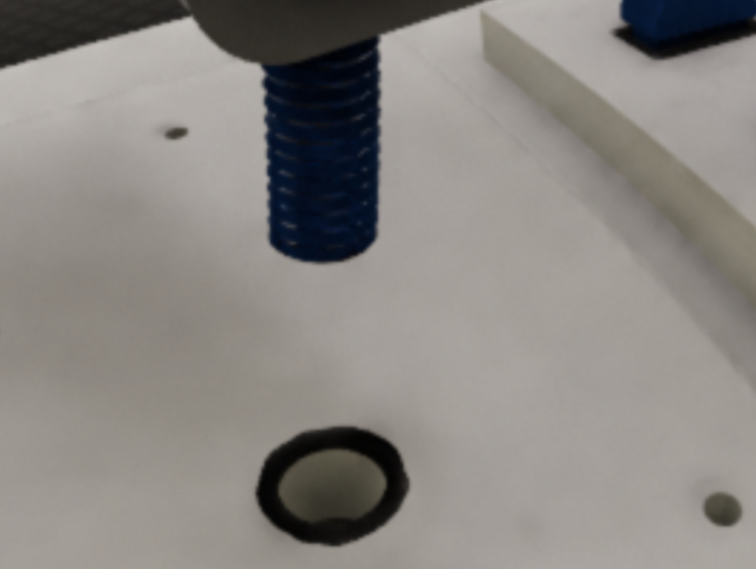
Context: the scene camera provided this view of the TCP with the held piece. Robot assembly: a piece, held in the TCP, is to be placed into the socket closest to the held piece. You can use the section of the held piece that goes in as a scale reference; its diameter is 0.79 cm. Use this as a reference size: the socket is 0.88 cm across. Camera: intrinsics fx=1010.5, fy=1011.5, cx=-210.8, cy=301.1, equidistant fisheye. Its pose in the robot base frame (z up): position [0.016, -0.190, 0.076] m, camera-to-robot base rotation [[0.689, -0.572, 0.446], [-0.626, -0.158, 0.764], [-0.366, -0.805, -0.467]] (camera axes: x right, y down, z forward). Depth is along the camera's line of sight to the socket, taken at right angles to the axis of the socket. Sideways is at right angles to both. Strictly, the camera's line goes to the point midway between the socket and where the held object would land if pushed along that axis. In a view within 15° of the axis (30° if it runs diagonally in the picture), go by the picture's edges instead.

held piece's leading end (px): (322, 234)
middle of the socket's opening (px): (332, 482)
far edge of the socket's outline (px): (330, 443)
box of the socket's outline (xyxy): [278, 443, 385, 523]
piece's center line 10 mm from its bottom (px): (322, 101)
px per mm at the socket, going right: 12.2
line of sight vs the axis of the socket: 44 deg
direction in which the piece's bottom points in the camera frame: [0.26, 0.82, 0.51]
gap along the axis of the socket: 21 mm
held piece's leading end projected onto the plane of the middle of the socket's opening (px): (339, 450)
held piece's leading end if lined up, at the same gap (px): (315, 263)
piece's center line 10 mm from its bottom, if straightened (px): (304, 103)
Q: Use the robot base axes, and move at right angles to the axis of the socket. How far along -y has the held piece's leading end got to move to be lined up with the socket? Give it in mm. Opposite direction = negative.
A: 1
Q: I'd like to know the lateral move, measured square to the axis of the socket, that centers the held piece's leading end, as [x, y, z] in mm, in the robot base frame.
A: [-3.5, -0.8, 0.0]
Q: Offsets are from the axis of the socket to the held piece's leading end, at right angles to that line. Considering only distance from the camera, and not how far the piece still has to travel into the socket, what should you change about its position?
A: Move it closer to the camera
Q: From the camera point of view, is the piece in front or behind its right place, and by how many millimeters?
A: Behind, 4 mm
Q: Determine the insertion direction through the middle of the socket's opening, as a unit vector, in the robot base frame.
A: [0.00, 0.00, -1.00]
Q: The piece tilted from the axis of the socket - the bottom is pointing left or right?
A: left
